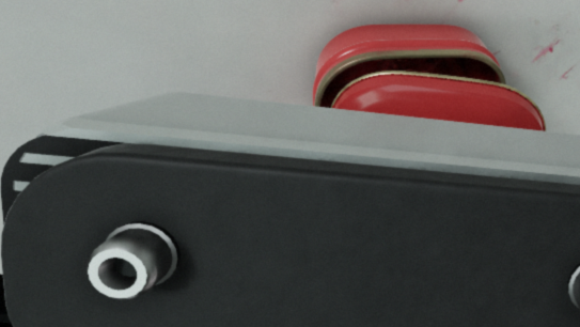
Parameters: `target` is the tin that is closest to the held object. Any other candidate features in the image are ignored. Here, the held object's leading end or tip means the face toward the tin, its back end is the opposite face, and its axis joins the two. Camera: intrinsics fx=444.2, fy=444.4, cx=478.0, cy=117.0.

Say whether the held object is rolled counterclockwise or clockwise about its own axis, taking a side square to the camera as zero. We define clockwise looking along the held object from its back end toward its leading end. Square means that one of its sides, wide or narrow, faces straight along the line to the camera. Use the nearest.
clockwise
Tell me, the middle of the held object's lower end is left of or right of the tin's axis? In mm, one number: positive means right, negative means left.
5.7
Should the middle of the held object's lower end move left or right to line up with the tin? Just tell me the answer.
left
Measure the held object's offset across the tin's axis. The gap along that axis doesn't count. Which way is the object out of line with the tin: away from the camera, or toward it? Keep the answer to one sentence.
It is out of line away from the camera.
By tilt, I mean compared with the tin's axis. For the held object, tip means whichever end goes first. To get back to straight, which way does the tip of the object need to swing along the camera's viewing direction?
Toward the camera
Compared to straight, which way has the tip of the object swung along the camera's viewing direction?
Away from the camera
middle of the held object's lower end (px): x=430, y=198
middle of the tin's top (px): x=410, y=168
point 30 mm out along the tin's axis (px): x=422, y=220
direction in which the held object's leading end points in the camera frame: [-0.03, -0.63, 0.78]
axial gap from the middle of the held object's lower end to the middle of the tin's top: 18.9 mm
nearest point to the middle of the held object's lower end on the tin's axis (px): x=417, y=199
